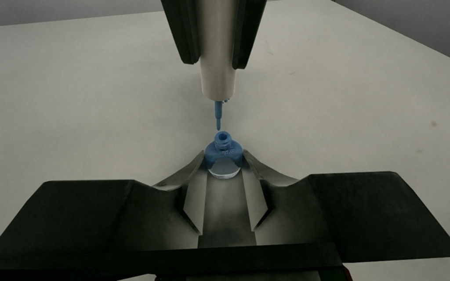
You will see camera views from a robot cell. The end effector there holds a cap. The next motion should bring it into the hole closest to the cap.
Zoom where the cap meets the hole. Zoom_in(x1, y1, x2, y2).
zoom_in(180, 90, 280, 190)
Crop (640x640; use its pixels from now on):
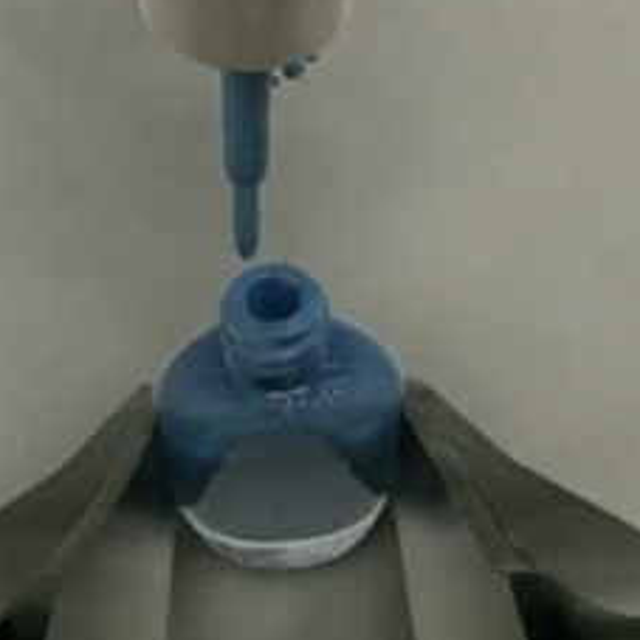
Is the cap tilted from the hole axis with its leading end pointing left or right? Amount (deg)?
2° left
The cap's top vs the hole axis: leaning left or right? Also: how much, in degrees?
2° right
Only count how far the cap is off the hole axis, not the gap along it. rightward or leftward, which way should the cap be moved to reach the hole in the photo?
rightward
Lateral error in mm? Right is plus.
-2.7 mm
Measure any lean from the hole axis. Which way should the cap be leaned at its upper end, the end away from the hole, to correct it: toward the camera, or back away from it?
Back away from it
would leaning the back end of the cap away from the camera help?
yes
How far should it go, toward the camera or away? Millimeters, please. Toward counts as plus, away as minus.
+1.7 mm
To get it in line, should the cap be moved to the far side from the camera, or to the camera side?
To the camera side, 1.7 mm.
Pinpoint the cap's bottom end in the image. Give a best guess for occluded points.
(246, 255)
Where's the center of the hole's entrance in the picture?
(273, 298)
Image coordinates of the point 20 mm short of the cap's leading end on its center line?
(245, 125)
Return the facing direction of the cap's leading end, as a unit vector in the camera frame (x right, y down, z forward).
[-0.03, 0.54, 0.84]
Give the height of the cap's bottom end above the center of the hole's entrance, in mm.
5.9
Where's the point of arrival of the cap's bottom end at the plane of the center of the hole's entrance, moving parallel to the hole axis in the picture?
(248, 288)
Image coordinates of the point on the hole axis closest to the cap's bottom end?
(272, 265)
